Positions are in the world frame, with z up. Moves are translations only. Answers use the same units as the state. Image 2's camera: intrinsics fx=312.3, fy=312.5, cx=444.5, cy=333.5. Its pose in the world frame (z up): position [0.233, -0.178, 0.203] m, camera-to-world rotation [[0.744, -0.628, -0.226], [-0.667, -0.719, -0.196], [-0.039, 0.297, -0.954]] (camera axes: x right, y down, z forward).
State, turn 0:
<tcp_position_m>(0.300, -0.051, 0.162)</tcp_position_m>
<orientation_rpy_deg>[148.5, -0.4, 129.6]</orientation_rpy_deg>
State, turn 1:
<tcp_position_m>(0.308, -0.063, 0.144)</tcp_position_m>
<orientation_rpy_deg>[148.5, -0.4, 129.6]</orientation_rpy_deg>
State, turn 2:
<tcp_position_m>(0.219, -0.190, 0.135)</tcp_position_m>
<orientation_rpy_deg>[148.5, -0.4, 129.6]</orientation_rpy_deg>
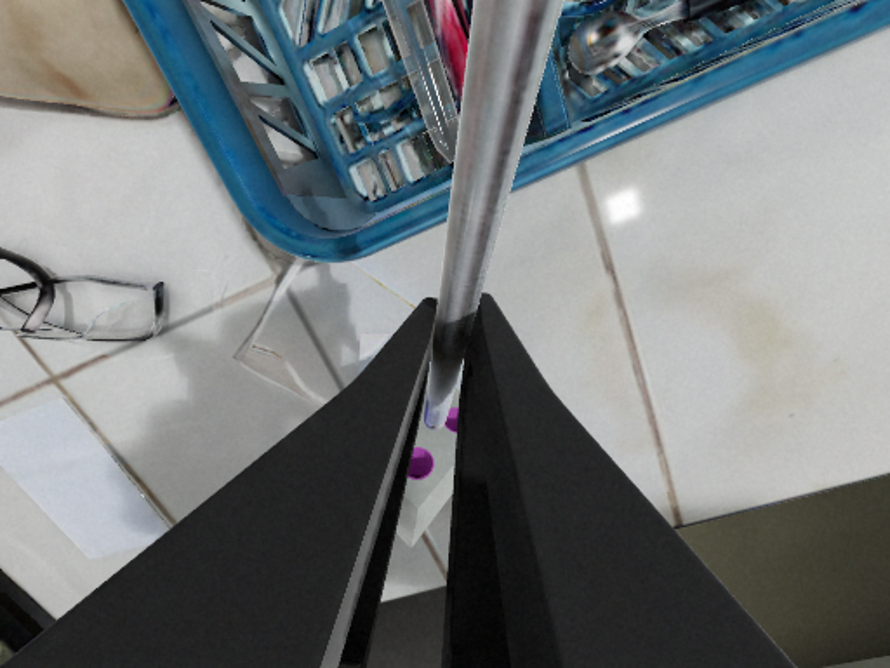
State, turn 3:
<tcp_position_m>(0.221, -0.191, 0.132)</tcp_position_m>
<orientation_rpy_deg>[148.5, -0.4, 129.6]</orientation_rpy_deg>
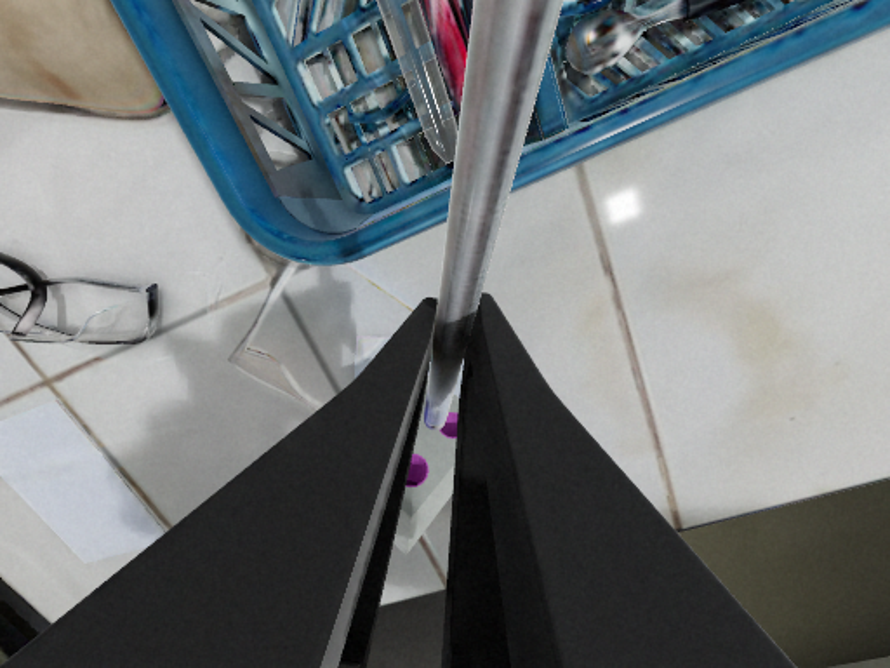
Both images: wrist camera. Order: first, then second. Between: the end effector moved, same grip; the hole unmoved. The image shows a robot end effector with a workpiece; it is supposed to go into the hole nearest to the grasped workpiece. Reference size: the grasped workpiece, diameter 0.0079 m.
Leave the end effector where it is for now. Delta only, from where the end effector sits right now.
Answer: (0.000, 0.000, 0.000)
